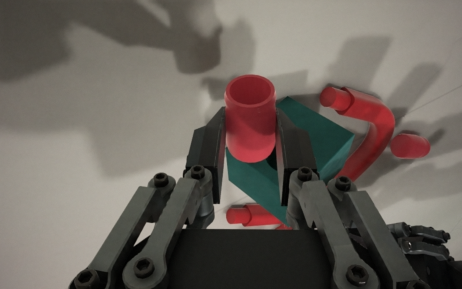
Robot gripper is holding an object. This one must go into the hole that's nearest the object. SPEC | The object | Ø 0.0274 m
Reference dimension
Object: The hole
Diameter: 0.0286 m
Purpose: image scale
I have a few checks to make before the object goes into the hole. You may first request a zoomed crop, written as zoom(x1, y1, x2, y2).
zoom(170, 50, 360, 240)
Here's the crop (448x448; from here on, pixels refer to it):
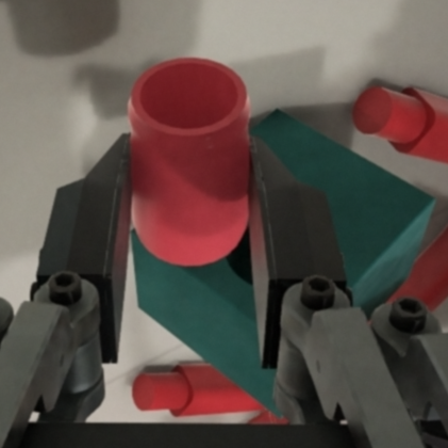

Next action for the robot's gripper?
Move the object 0.0223 m to the right and 0.0165 m further from the camera. Then push it straight in.
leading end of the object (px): [190, 226]
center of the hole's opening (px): [275, 248]
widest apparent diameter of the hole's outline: 105 px
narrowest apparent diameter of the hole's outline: 82 px
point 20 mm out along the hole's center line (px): [281, 201]
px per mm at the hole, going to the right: 3.6
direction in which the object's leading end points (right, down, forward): [0.05, 0.64, 0.77]
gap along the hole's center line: 0.0282 m
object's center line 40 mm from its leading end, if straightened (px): [188, 103]
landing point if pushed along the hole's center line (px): [190, 291]
